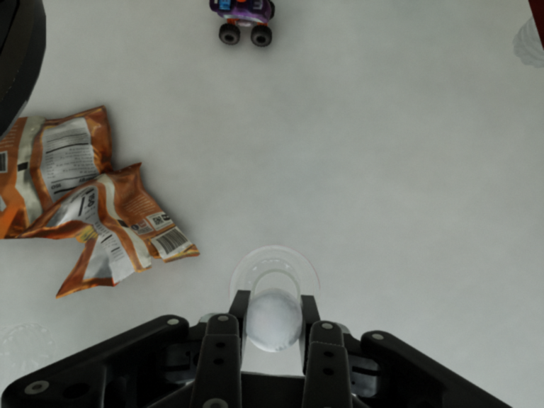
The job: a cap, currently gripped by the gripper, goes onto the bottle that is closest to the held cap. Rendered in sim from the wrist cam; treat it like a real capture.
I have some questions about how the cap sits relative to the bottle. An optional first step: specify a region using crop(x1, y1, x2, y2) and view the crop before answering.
crop(190, 238, 360, 408)
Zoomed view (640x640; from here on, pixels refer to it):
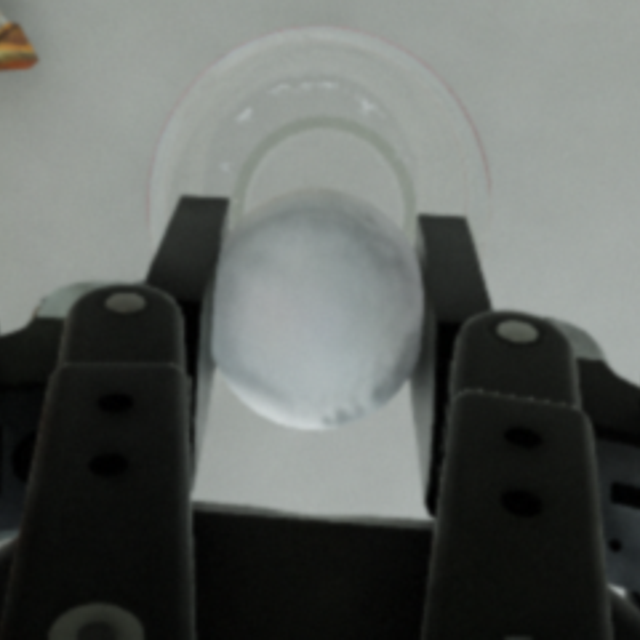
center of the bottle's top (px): (323, 212)
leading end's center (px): (316, 292)
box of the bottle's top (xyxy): [244, 131, 403, 296]
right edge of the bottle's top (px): (403, 212)
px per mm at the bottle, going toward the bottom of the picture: 7.3
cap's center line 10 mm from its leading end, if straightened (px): (316, 300)
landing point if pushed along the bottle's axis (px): (317, 286)
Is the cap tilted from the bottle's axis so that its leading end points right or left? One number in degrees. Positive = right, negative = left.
1
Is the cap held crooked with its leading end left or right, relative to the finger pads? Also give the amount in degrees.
right, 1°
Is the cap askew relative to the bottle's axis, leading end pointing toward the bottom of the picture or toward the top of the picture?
up
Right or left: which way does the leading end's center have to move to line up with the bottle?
right
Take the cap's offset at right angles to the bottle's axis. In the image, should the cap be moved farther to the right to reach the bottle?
Yes
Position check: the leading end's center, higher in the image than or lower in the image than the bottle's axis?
lower
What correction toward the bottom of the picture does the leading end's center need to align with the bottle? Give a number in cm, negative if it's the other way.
-1.00
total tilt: 13°
